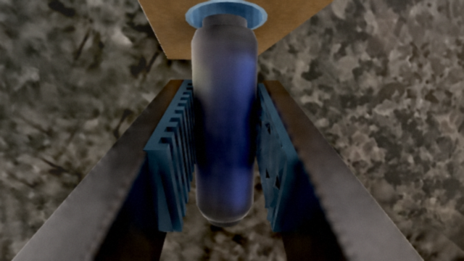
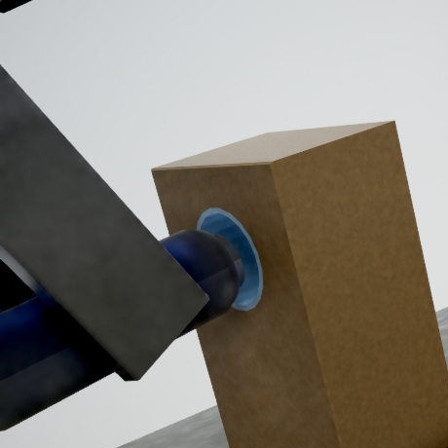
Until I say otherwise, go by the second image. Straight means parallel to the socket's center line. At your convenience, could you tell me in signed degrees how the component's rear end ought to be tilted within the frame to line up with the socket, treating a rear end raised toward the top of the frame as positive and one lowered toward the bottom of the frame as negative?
+4°

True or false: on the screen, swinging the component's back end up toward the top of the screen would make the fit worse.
False
